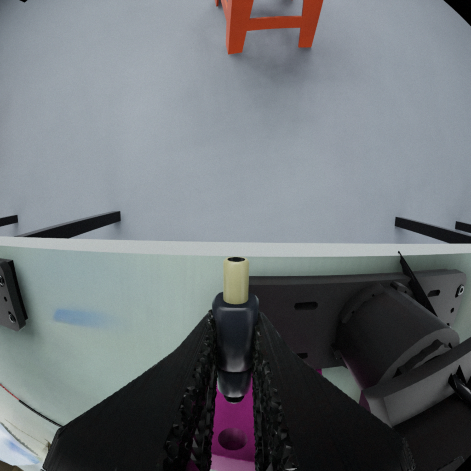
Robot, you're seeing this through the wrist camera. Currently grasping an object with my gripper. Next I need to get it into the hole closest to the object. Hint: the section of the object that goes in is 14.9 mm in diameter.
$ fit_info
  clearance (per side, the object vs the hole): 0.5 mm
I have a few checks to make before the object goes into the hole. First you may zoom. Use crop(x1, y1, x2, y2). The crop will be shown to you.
crop(160, 270, 340, 450)
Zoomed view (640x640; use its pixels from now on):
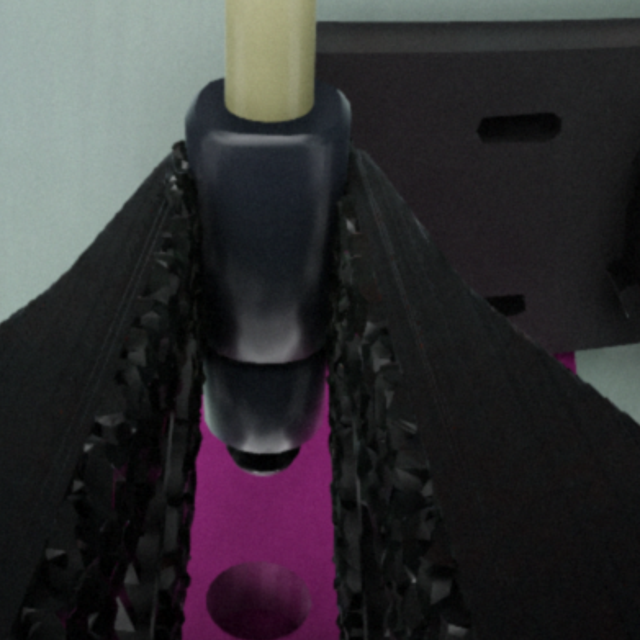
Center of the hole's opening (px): (258, 600)
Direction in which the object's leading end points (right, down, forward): [-0.01, 0.99, 0.17]
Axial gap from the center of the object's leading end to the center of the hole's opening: 35.0 mm
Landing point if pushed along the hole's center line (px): (258, 585)
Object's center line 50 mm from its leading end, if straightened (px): (274, 132)
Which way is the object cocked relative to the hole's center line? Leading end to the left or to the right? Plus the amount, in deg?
Right, 0.8°
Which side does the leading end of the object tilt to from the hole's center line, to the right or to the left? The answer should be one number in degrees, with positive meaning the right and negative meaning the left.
0.8
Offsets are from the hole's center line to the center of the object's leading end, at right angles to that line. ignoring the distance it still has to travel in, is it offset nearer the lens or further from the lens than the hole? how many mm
further from the lens, 3.0 mm
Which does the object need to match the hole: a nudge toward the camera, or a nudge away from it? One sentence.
It needs a nudge toward the camera.
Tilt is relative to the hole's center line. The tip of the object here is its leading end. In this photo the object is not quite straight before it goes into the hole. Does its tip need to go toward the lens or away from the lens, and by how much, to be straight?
Away from the lens, 1.7°
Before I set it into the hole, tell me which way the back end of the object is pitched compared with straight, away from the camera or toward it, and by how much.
Away from the camera by 1.7°
